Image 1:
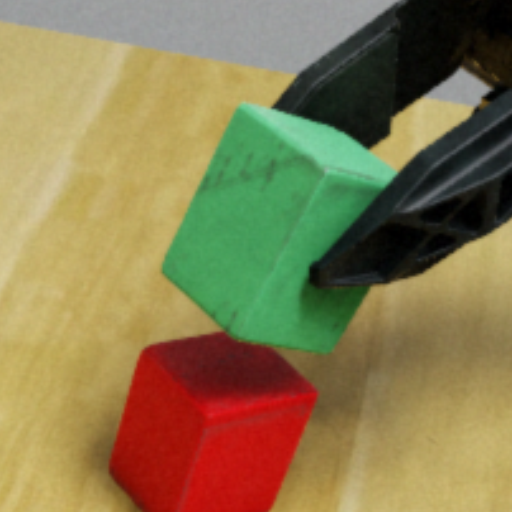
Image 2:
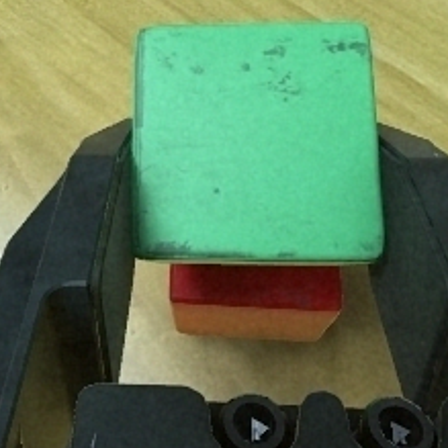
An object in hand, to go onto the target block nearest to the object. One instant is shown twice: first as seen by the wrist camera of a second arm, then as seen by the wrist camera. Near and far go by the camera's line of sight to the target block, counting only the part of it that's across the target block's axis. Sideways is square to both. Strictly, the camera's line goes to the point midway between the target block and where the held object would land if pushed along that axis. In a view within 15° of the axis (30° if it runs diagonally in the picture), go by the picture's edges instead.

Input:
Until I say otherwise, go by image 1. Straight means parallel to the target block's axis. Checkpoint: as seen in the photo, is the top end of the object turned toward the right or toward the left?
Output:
right

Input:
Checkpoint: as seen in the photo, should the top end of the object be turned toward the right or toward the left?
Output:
left

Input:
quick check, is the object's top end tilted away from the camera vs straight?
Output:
yes

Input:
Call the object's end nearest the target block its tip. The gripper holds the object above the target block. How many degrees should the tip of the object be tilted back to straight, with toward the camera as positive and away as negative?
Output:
-11°

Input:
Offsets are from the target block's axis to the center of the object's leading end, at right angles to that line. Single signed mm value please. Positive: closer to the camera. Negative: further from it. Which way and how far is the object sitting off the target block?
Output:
6.4

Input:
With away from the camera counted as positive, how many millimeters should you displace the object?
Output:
6.4 mm

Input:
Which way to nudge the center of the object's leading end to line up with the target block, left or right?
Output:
Right

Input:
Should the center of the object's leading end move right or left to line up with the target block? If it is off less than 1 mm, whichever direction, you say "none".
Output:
Right

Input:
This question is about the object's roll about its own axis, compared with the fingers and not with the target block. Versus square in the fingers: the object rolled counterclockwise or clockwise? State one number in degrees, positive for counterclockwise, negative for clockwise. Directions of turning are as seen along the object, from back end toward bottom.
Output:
1
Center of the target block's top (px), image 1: (230, 367)
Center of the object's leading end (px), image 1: (243, 314)
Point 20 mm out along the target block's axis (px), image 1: (255, 293)
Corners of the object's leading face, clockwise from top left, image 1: (155, 271), (252, 289), (331, 358), (233, 342)
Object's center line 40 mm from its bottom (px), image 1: (333, 146)
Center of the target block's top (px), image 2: (254, 222)
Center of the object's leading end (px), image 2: (241, 172)
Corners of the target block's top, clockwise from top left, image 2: (175, 146), (333, 150), (346, 310), (167, 301)
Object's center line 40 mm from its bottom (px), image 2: (253, 135)
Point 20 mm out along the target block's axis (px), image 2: (260, 190)
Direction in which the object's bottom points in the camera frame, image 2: [0.10, 0.24, 0.97]
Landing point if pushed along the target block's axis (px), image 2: (238, 201)
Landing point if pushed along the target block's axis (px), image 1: (222, 376)
